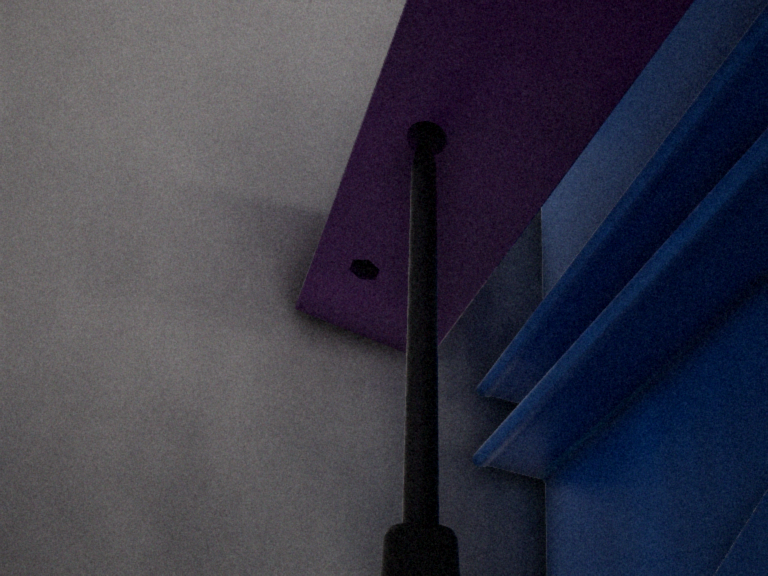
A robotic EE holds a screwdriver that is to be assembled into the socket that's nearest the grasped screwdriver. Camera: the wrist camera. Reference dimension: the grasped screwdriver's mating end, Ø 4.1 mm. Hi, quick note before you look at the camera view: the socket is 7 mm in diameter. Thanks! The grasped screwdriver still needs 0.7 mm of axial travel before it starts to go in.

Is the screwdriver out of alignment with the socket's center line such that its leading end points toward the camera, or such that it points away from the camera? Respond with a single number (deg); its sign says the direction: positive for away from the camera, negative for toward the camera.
-2

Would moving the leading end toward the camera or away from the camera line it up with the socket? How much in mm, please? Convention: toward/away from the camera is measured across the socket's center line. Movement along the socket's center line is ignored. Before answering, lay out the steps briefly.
Leading end at (424, 142), socket at (426, 138)
Gap along the axis ≈ 0.7 mm
Pushed straight in, it lands at (424, 139)
Its miss has a component of 1.2 px away from the camera
Scale that way ≈ 4.83 px/mm
Offset = 1.2 / 4.83 = 0.2 mm
So: Toward, 0.2 mm

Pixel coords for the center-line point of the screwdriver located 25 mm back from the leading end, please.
(423, 256)

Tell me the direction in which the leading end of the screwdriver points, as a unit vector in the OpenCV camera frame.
[0.04, -0.80, 0.59]

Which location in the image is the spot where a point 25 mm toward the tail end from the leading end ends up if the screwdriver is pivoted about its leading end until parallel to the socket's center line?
(390, 243)

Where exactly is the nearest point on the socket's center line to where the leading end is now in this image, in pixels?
(425, 141)
